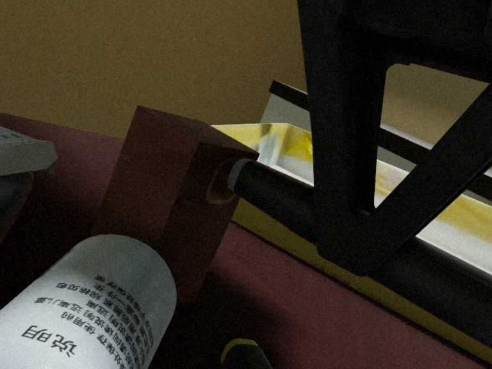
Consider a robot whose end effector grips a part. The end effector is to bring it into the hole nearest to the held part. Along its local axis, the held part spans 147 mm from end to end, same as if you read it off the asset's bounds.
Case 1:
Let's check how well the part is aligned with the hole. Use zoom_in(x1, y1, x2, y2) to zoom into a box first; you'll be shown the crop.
zoom_in(200, 110, 330, 240)
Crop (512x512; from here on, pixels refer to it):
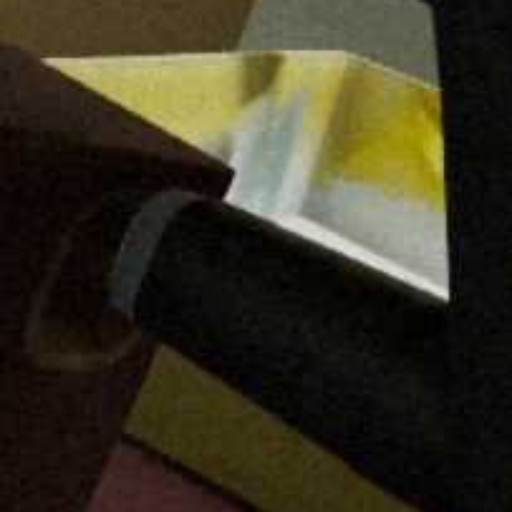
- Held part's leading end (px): (152, 247)
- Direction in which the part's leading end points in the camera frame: [-0.78, -0.43, 0.45]
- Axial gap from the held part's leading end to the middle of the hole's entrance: 3 mm
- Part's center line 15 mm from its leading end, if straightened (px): (289, 332)
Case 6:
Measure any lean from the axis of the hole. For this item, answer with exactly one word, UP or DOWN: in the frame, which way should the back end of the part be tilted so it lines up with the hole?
DOWN
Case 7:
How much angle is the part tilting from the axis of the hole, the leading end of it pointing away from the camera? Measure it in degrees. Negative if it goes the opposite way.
-5
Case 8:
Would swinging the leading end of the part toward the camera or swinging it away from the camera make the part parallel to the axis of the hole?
Away
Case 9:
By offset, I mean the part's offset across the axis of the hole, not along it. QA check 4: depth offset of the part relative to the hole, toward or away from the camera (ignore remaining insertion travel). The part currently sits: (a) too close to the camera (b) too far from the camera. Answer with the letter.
a
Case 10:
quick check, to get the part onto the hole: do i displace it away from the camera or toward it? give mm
away from the camera, 2 mm
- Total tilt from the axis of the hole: 6°
